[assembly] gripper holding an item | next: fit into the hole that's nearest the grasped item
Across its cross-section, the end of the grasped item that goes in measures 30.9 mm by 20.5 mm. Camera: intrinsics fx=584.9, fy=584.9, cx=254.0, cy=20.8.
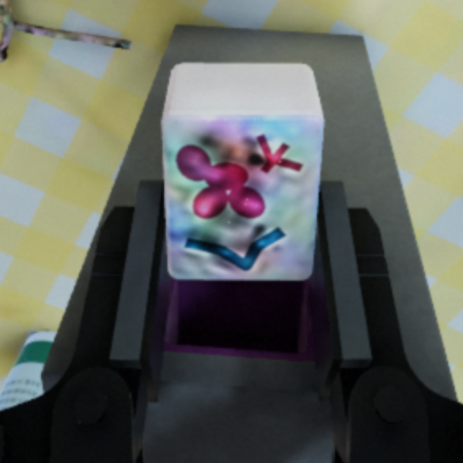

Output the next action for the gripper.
Twist the item 4° clockwise, as seen from its tail end. Move the item 3.6 mm nearer to the camera. Then push it straight in.

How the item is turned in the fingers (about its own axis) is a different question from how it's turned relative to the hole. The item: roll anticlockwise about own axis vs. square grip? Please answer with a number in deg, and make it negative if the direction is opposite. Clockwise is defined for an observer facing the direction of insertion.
0
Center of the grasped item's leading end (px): (239, 246)
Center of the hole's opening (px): (238, 305)
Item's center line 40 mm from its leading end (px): (246, 97)
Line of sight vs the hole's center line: 38°
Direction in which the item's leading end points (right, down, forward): [-0.04, 0.90, 0.43]
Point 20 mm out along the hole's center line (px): (241, 242)
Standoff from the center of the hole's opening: 15.0 mm
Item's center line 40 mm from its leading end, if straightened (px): (246, 98)
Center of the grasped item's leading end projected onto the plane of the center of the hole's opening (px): (237, 292)
